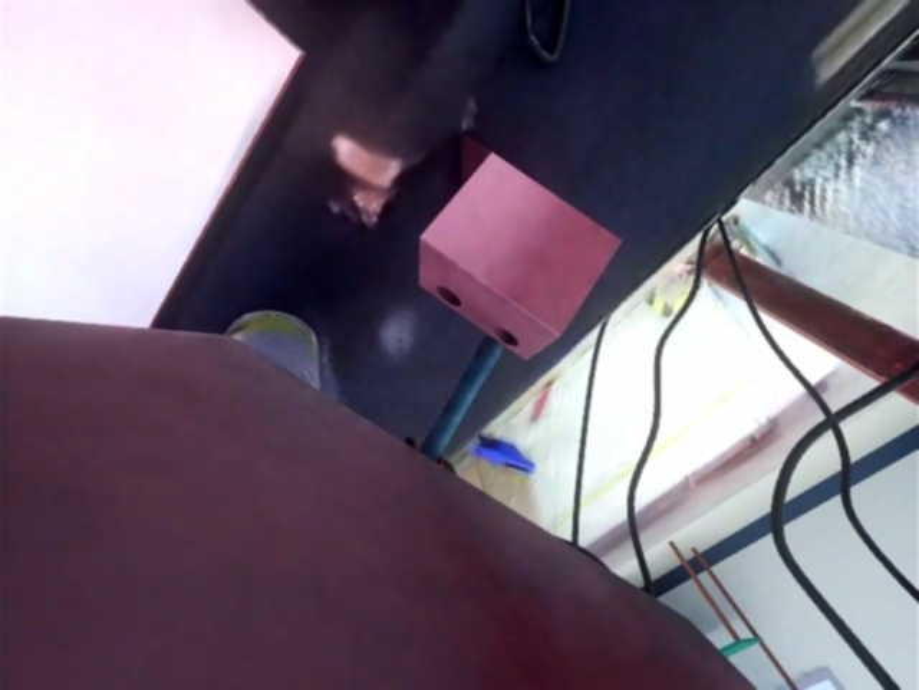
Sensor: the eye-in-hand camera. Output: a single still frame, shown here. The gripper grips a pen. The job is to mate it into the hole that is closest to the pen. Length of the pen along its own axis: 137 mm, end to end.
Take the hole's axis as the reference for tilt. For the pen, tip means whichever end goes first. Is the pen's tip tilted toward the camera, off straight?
No.

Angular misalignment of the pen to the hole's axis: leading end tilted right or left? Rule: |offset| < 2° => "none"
left

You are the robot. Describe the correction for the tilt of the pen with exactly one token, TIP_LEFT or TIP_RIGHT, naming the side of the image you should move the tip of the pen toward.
TIP_RIGHT

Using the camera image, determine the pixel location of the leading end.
(494, 341)

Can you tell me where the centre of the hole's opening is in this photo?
(505, 336)

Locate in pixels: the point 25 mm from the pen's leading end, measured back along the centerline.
(470, 383)

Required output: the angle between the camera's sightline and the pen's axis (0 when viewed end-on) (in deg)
66

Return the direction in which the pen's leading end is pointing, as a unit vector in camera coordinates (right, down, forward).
[0.50, -0.79, 0.35]

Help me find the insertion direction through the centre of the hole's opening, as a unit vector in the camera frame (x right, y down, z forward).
[0.57, -0.78, 0.26]

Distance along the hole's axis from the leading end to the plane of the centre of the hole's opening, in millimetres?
5.4 mm

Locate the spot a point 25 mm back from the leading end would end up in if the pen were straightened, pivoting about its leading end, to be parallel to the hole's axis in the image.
(466, 381)

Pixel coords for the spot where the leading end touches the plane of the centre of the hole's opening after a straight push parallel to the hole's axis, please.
(500, 333)
